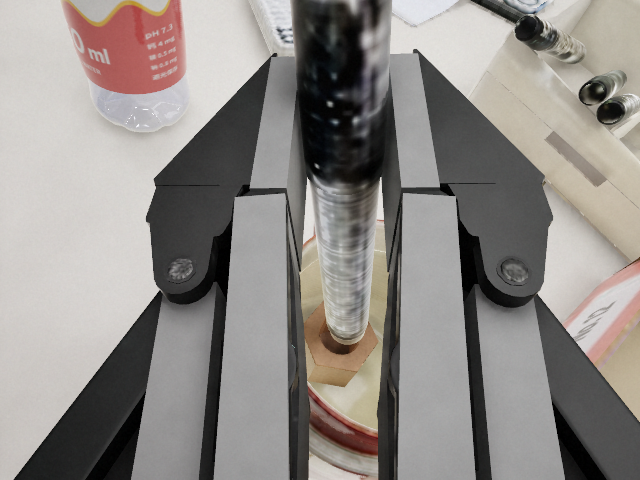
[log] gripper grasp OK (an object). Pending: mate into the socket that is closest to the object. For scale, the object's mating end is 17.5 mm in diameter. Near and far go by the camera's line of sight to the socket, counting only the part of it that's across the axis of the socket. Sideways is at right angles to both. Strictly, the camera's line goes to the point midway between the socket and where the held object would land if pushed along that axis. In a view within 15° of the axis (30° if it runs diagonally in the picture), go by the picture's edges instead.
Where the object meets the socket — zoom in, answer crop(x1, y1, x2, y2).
crop(280, 240, 450, 410)
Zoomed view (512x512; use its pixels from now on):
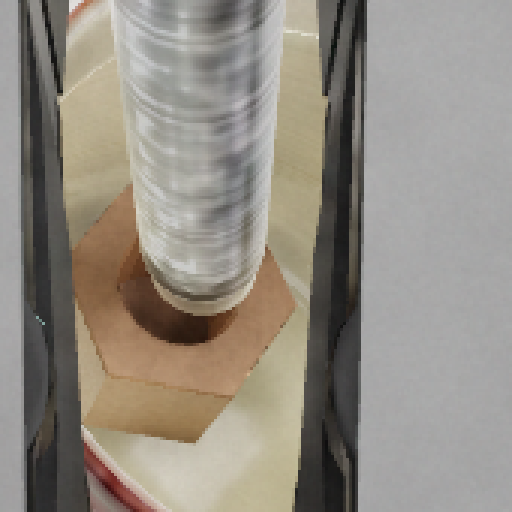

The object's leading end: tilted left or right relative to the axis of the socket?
Right

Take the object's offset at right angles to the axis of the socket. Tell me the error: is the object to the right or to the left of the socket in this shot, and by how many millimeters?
To the right, 1.7 millimeters

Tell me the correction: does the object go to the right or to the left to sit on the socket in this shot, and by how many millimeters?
To the left, 1.7 millimeters

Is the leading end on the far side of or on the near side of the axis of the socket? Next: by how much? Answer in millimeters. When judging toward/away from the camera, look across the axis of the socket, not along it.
1.2 mm to the near side

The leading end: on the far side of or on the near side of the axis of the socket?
Near side

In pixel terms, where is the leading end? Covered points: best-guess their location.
[202, 267]

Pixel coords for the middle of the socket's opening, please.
[181, 282]

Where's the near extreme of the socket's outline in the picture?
[150, 335]

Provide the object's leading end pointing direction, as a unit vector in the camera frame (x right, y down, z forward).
[0.06, 0.56, 0.83]

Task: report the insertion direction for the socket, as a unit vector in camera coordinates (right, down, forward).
[-0.17, 0.55, 0.82]

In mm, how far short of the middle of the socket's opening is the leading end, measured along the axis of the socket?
11.1 mm

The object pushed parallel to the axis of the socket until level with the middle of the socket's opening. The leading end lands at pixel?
[186, 294]
